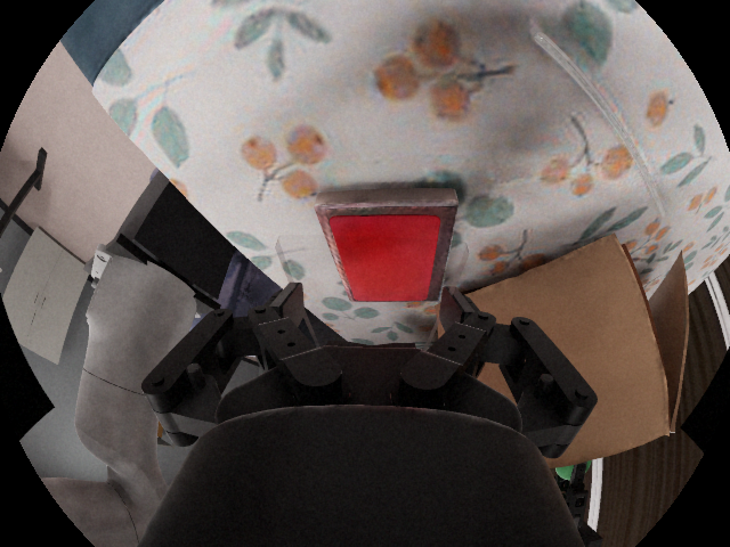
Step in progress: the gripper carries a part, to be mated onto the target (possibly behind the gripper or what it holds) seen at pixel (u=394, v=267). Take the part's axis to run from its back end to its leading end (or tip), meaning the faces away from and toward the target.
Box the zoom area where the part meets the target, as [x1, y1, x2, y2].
[100, 50, 480, 430]
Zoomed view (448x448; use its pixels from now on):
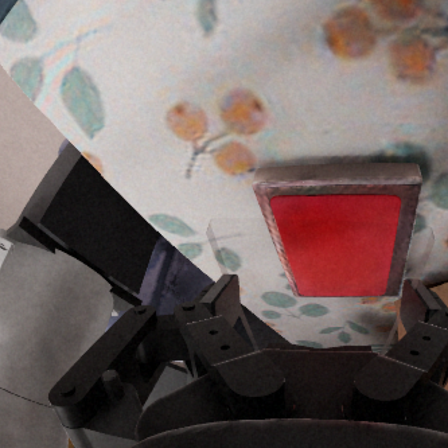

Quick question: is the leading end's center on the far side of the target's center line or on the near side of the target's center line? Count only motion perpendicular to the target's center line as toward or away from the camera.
Near side

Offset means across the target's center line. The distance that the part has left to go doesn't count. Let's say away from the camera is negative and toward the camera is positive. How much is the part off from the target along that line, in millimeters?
+15.0 mm

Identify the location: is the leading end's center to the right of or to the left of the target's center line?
Left

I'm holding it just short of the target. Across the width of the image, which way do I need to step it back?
To the right.

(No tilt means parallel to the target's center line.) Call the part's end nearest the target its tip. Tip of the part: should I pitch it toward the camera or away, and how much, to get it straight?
Toward, 5°

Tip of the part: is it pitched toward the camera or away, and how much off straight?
Away, 5°

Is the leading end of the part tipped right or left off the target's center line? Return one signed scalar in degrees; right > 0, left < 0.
-1

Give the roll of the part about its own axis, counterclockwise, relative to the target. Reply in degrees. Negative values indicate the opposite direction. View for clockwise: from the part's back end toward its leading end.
-6

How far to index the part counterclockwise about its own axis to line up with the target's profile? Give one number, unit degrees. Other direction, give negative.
6
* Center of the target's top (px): (346, 256)
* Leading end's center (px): (322, 308)
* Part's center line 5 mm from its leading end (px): (321, 317)
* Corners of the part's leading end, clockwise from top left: (208, 218), (442, 225), (380, 352), (259, 349)
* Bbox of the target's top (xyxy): [261, 186, 427, 298]
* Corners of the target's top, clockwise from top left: (261, 189), (427, 186), (397, 297), (297, 298)
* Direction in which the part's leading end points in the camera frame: [0.04, -0.80, 0.60]
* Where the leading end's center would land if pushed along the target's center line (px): (324, 242)
